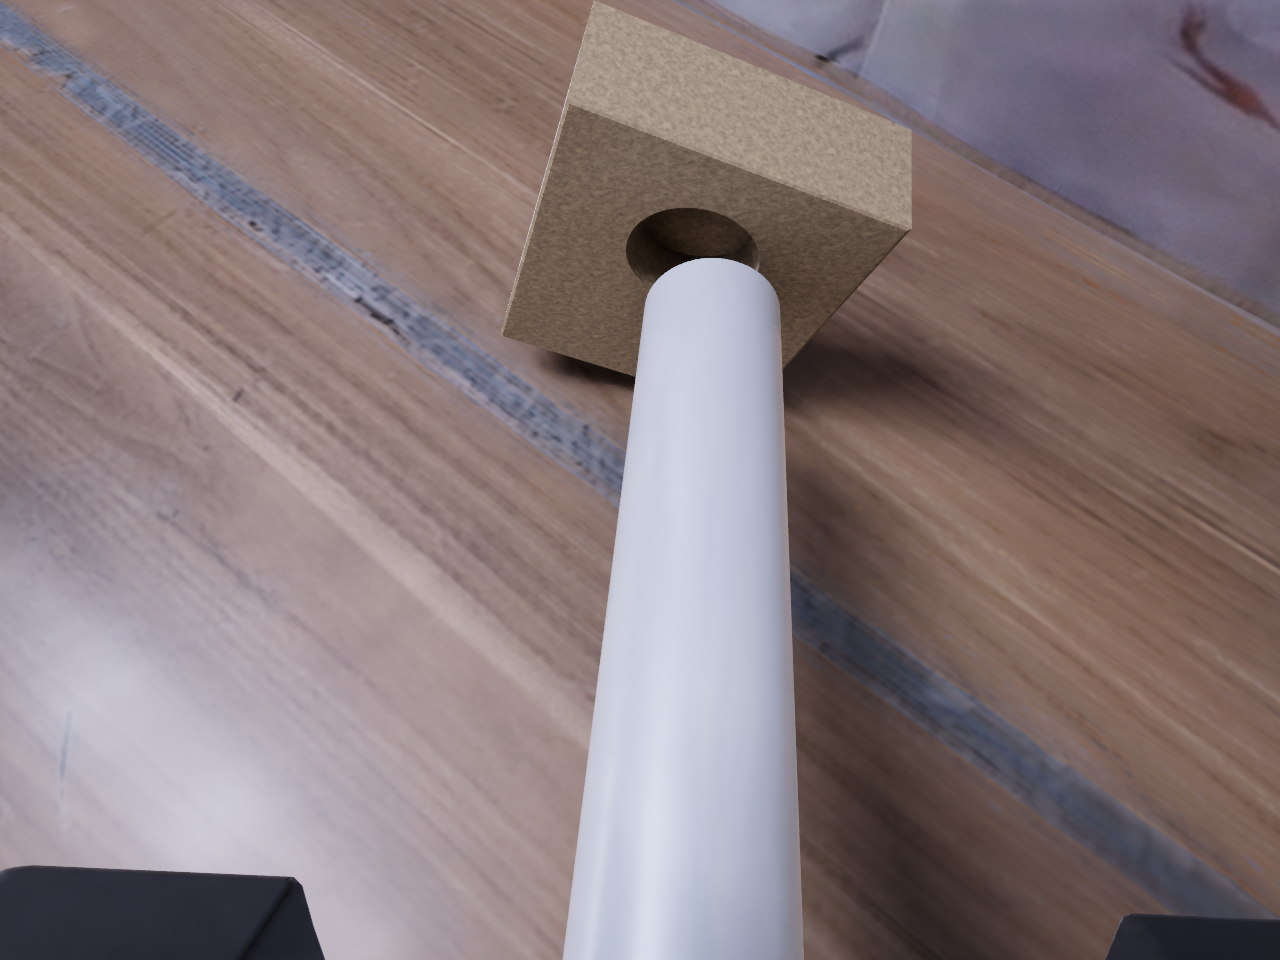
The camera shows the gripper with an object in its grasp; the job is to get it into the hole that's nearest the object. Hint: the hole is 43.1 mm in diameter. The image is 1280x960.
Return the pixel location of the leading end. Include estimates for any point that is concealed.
[711, 311]
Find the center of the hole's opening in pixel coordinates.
[692, 258]
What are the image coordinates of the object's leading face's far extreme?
[704, 360]
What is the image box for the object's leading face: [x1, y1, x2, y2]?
[645, 255, 779, 360]
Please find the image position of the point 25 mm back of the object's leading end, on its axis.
[709, 367]
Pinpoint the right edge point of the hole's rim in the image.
[758, 267]
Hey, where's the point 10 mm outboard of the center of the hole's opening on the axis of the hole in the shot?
[688, 282]
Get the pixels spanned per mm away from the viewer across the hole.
2.2
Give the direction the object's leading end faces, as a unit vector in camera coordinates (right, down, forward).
[0.08, -0.78, 0.62]
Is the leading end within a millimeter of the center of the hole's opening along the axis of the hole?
No
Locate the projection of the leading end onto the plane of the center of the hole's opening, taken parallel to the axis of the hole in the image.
[718, 258]
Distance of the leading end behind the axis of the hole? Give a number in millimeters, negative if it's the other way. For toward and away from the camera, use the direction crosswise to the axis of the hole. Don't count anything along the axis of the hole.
-1
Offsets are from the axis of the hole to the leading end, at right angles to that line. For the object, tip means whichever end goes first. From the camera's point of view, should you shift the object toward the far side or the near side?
The far side
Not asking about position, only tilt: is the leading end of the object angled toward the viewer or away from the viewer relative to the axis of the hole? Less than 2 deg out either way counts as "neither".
Away
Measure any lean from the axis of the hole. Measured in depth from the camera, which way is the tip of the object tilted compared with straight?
Away from the camera
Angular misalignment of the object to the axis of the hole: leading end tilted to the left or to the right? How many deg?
Left, 3 deg
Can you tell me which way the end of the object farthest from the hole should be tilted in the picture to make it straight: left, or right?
Left
